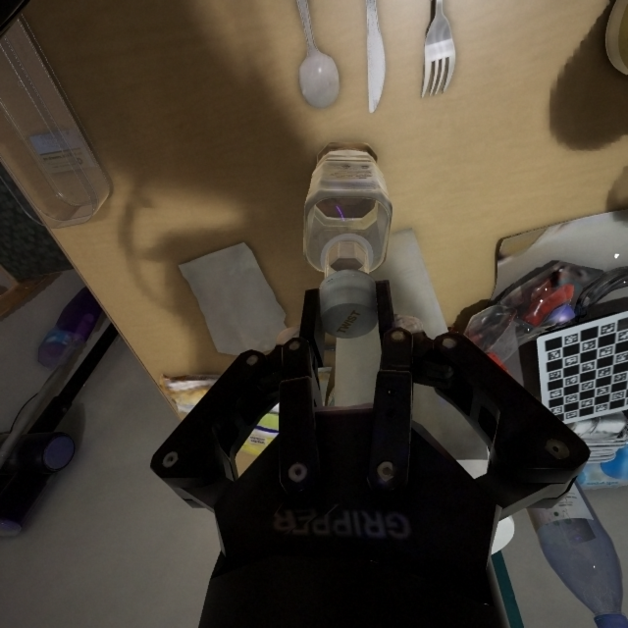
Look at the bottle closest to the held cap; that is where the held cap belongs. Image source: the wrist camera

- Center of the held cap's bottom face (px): [347, 290]
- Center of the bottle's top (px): [346, 276]
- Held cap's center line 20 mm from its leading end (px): [348, 319]
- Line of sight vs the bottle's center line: 30°
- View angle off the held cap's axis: 46°
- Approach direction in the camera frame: [0.07, -0.60, 0.80]
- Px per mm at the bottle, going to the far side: 1.5
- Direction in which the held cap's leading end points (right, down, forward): [0.03, -0.77, 0.64]
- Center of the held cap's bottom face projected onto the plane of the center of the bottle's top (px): [347, 279]
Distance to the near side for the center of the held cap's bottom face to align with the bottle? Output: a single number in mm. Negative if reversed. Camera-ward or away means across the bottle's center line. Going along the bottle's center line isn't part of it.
2.4
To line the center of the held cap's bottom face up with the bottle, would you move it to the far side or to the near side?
Near side
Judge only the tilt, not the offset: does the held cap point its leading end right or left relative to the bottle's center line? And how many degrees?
Left, 1°
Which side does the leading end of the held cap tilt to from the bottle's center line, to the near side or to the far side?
Near side
